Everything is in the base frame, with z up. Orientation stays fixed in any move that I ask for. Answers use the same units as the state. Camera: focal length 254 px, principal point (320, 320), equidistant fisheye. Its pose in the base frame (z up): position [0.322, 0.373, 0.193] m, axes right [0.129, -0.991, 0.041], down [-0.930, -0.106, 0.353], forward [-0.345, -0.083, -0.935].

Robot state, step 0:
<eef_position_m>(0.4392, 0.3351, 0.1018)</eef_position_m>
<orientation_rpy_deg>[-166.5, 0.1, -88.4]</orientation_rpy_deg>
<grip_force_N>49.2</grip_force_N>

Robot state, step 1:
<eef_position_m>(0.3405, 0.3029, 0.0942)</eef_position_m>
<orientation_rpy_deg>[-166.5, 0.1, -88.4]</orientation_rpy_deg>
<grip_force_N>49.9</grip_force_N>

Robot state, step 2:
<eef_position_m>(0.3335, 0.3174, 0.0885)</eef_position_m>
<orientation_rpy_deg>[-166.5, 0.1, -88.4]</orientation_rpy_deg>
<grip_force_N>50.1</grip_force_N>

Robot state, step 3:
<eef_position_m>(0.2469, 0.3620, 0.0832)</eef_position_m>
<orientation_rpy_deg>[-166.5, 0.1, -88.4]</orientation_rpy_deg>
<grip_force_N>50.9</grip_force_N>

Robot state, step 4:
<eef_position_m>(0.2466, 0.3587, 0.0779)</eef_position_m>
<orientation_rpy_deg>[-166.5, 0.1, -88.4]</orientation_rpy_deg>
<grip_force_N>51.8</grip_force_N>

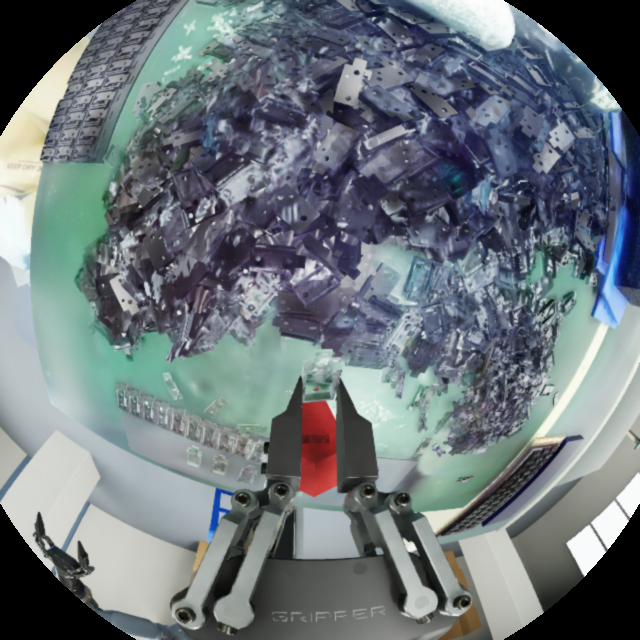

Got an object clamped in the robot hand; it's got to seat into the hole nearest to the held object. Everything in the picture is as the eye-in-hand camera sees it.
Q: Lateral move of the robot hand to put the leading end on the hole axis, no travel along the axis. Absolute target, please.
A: (0.2465, 0.3598, 0.0810)
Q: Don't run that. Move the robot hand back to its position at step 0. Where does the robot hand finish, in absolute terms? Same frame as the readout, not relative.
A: (0.4392, 0.3351, 0.1018)
